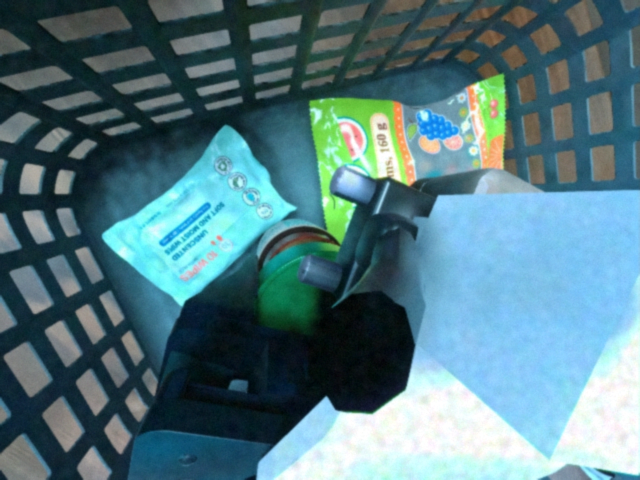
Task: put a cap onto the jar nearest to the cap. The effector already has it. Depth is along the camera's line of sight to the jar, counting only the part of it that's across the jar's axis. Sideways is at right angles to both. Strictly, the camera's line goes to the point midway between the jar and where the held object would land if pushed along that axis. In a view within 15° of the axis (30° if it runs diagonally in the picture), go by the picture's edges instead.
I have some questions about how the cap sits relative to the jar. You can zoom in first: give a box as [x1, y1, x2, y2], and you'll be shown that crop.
[200, 170, 450, 420]
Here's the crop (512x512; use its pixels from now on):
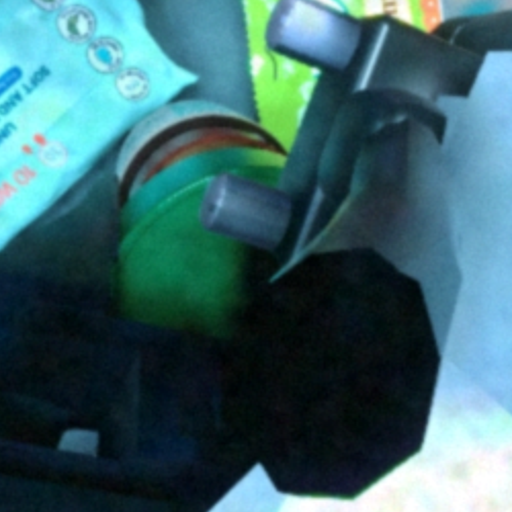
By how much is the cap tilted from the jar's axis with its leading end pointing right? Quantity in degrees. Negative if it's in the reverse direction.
0
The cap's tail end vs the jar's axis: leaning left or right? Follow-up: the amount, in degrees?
0°
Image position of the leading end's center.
(234, 280)
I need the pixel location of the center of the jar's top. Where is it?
(224, 228)
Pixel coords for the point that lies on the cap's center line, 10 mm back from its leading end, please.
(243, 297)
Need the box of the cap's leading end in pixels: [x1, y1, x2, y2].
[95, 147, 358, 403]
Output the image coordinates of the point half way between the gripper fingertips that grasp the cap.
(222, 224)
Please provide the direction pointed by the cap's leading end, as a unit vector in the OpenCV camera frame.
[-0.23, -0.16, 0.96]
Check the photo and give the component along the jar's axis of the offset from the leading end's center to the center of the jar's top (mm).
35.2
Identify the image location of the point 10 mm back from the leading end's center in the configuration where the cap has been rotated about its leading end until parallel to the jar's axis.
(243, 297)
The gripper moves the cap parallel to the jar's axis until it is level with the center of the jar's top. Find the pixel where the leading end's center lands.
(211, 233)
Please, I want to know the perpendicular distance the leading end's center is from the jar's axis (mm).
4.4
